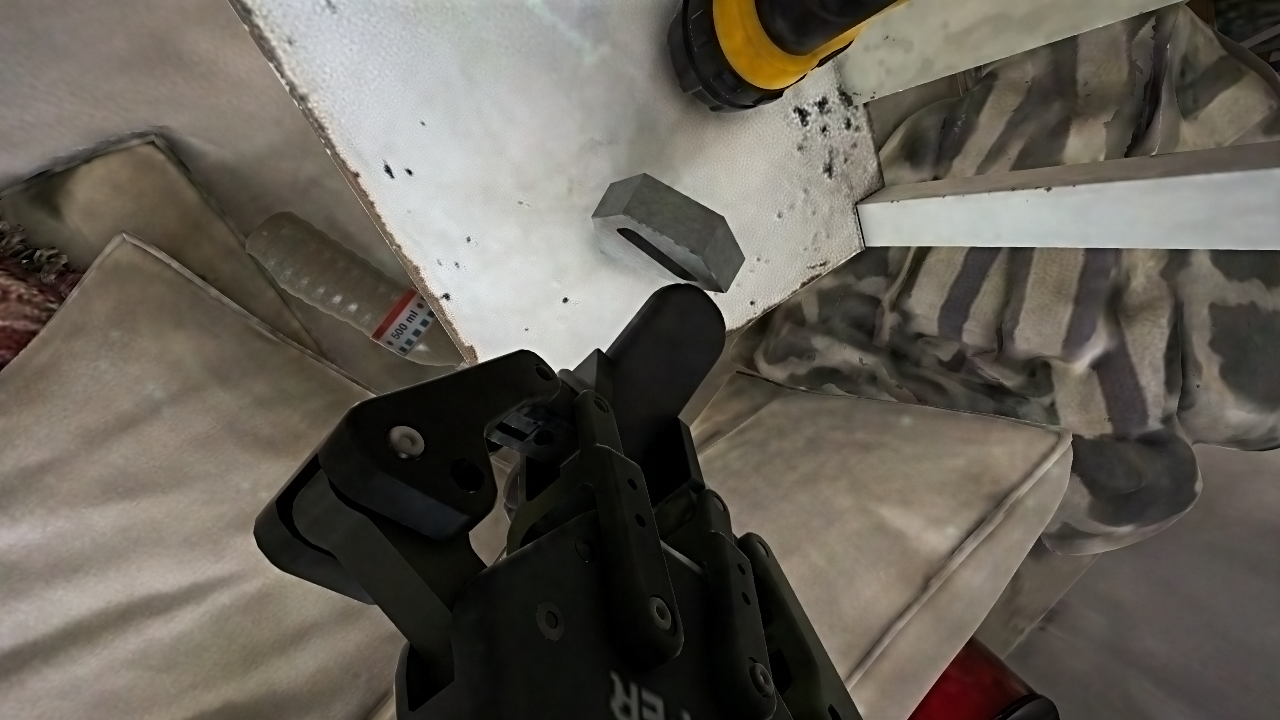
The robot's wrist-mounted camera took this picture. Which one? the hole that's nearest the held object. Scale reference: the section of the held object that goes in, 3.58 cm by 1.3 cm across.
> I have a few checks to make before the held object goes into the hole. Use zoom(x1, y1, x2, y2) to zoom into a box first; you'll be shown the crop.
zoom(530, 170, 890, 530)
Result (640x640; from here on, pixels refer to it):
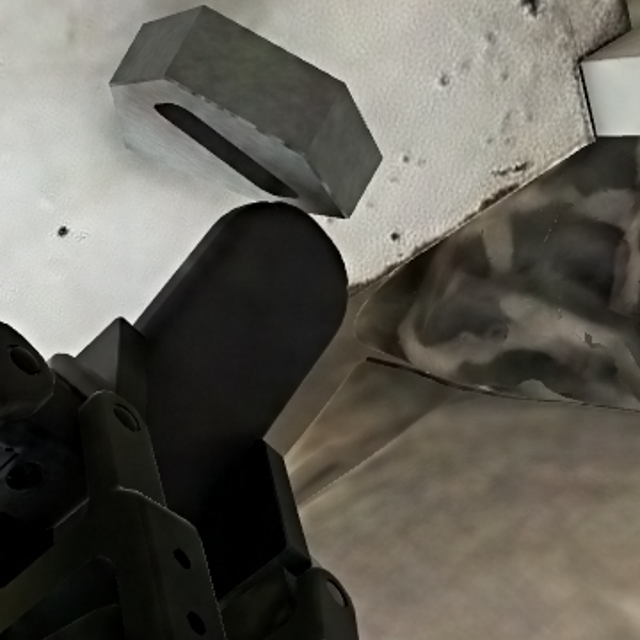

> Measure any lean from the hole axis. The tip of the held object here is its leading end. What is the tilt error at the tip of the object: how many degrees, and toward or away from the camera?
14° away from the camera

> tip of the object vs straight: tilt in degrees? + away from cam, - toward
+14°

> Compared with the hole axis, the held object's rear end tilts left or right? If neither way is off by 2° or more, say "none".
left

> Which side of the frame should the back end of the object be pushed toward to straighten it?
Right

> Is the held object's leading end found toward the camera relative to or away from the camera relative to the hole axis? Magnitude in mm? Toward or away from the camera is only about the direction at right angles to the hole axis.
toward, 1.5 mm

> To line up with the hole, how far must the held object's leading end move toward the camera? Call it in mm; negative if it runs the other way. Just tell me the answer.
-1.5

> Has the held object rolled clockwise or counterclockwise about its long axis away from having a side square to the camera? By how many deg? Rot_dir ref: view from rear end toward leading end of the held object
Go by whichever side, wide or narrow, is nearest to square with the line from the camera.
clockwise, 26°

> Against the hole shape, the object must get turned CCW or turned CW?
CW

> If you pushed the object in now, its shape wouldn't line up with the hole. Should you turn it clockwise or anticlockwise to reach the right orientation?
Turn it clockwise.

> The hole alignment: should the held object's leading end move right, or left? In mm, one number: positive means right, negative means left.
-26.5

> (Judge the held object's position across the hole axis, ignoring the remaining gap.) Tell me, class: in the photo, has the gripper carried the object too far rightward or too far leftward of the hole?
It has carried it too far rightward.

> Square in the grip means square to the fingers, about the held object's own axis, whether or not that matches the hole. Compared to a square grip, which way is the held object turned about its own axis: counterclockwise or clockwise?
clockwise
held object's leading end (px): [313, 230]
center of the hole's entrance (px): [227, 153]
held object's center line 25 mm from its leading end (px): [252, 311]
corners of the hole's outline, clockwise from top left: [146, 104], [177, 102], [306, 200], [269, 195]
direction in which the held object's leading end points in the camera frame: [0.59, -0.76, 0.27]
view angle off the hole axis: 76°
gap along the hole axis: 6.2 mm
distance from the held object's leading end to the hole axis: 26.5 mm
